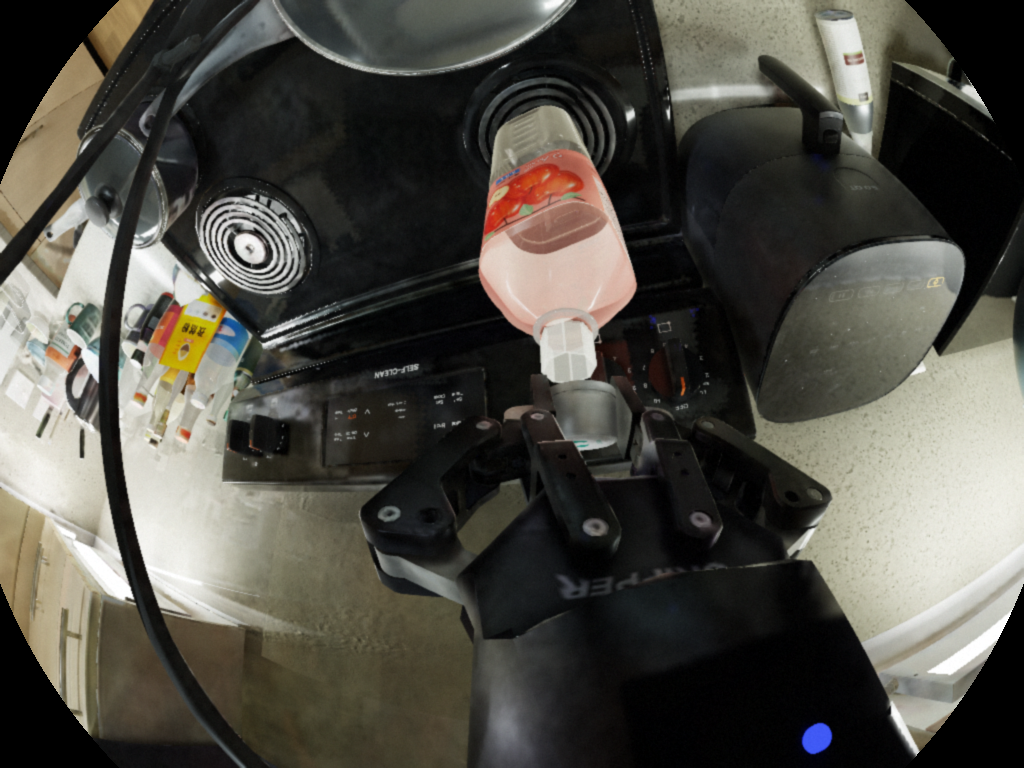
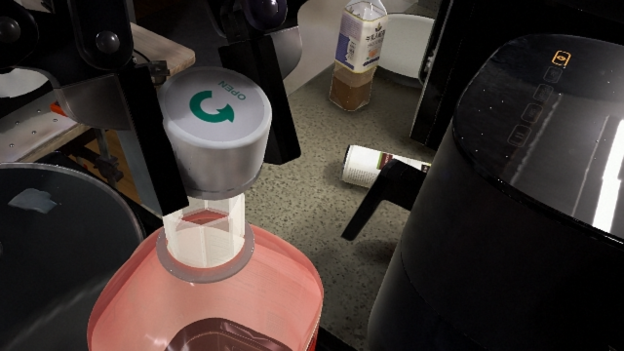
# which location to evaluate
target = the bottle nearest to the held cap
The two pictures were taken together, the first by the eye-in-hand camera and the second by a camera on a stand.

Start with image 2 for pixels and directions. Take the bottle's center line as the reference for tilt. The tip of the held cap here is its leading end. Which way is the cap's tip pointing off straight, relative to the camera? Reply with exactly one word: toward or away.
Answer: away
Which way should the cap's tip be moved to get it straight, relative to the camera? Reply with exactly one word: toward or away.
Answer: toward
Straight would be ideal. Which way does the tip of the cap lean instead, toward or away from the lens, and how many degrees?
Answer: Away from the lens, 10°
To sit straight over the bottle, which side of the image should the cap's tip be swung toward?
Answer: Right
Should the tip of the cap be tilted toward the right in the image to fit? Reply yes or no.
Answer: yes
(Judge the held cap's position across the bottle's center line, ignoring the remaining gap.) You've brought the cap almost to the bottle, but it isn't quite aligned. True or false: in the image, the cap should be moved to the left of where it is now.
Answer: True
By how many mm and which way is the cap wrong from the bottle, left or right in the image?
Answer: 3.2 mm right
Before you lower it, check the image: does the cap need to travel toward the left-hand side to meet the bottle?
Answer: Yes
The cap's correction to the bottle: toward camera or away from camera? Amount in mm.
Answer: Toward camera, 2.9 mm.
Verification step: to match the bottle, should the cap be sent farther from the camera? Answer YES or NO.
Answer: NO
